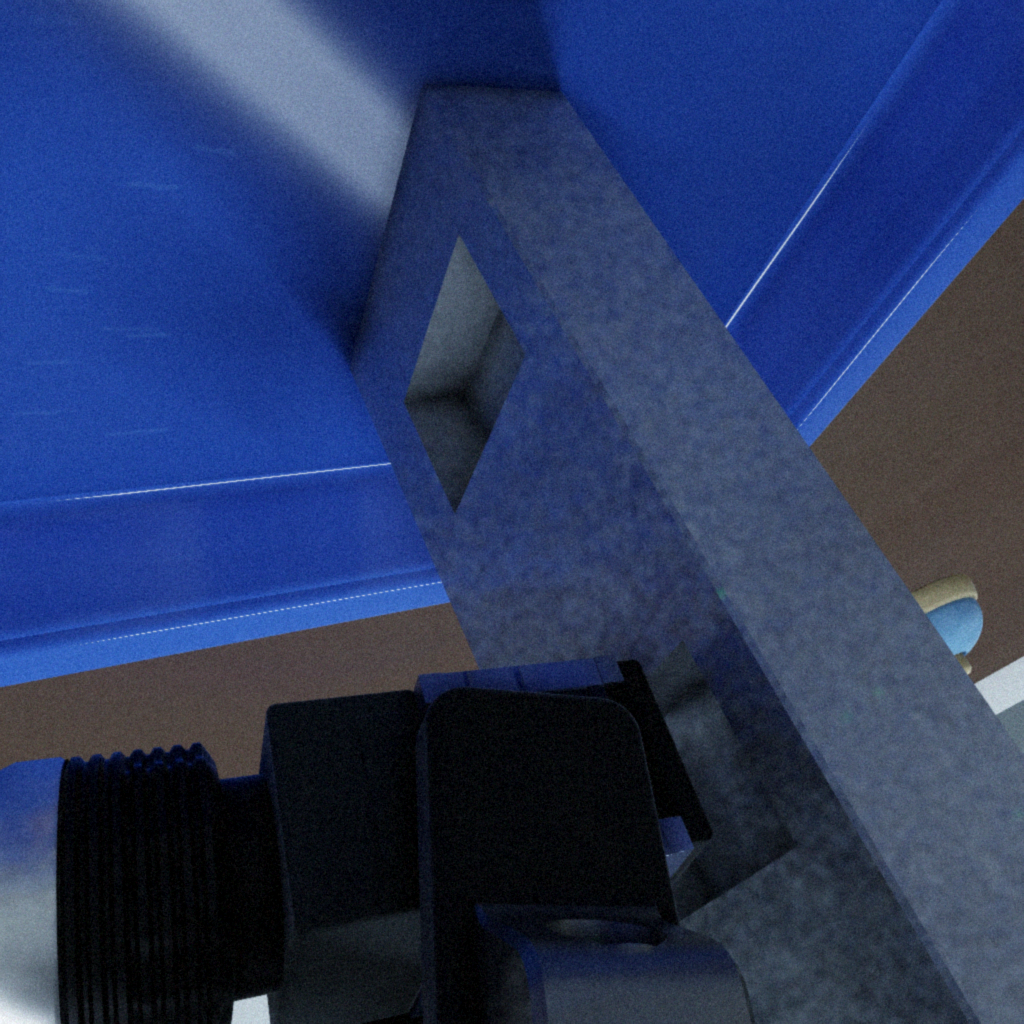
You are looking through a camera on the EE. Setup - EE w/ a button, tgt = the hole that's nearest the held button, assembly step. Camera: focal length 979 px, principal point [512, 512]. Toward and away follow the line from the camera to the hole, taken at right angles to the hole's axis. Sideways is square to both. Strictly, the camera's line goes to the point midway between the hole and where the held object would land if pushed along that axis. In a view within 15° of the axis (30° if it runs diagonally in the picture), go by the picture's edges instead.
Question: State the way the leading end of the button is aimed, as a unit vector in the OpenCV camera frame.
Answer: [0.93, -0.04, 0.36]
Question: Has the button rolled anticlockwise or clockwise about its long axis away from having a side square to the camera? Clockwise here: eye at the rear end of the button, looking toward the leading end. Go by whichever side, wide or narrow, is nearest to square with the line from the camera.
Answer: anticlockwise
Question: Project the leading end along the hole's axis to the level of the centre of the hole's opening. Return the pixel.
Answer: [655, 806]
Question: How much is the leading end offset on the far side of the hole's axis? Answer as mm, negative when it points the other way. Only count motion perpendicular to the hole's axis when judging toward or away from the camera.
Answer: 2.4
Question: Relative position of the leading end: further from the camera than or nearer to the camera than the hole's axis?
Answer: further
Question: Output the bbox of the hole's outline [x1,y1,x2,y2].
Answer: [570, 639, 797, 940]
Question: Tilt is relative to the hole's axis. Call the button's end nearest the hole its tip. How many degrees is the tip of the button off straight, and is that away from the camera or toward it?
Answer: 3.8°, toward the camera
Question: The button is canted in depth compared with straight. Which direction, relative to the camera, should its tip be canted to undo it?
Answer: Away from the camera
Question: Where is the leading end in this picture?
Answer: [624, 817]
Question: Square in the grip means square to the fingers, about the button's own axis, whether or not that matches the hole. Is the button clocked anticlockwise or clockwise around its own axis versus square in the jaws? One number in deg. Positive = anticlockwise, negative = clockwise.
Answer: 1.4
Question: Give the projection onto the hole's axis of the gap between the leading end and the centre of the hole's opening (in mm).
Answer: 4.6 mm
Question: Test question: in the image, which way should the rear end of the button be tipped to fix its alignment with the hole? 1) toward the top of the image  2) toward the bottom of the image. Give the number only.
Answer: 2
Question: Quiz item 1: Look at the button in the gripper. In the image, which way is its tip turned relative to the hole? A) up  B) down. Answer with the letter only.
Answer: B
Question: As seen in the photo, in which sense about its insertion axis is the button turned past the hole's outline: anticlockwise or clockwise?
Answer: anticlockwise
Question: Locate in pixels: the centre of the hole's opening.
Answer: [665, 800]
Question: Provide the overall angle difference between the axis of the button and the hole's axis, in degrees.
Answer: 9.7°
